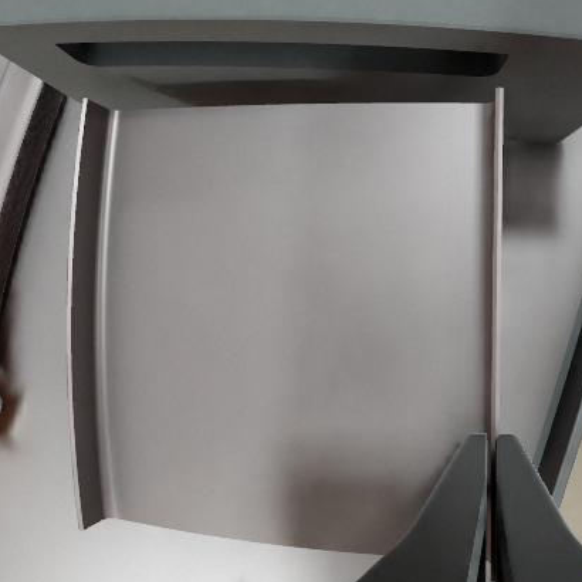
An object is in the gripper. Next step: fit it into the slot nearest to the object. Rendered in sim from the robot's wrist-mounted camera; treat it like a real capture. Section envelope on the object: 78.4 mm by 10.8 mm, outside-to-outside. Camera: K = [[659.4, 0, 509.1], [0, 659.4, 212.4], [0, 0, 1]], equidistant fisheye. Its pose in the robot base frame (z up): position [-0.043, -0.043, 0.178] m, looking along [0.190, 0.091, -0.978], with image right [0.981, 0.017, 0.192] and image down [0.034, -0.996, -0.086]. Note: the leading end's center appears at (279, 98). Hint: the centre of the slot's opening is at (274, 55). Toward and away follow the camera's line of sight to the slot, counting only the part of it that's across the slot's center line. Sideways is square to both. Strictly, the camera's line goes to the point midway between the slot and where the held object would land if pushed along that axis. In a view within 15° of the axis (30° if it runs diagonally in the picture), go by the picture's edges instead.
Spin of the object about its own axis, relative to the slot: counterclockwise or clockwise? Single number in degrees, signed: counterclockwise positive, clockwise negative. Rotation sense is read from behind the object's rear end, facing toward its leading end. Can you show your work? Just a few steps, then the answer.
Across its leading end, its midline runs from (96, 105) to (503, 96)
Matched to the slot, that would run from (79, 96) to (499, 107)
So it's rolled about 10° counterclockwise
So: +10
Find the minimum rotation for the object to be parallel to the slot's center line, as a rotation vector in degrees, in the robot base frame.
[1, 0, 0]
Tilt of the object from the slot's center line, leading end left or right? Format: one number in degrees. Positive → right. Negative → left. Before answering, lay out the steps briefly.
Leading end at (279, 98)
50 mm back along its center line: (267, 388)
If it were straight, that would be at (268, 387)
The difference has a component of 0.4 px left
At about 5.76 px/mm, that's 0.4 / 5.76 = 0.1 mm
Its rear end leans asin(0.1 / 50) = 0° that way
So: 0
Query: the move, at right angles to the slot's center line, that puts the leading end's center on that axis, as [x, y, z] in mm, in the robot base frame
[-1.5, 0.0, 0.6]
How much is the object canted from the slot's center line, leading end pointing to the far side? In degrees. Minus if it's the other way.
+1
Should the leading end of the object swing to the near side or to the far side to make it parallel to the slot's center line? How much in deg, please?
1° to the near side
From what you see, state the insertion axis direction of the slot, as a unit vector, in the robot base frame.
[0.00, 1.00, 0.00]
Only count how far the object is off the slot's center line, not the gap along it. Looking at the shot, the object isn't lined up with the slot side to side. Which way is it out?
Right
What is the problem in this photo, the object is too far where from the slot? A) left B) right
B
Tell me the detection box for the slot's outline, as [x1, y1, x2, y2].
[53, 43, 509, 77]
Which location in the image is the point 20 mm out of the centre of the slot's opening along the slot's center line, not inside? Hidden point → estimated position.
(264, 166)
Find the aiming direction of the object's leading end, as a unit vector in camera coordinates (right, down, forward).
[0.01, -0.99, 0.11]
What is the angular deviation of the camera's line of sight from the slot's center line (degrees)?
72
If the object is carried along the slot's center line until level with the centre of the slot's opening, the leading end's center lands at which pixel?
(282, 56)
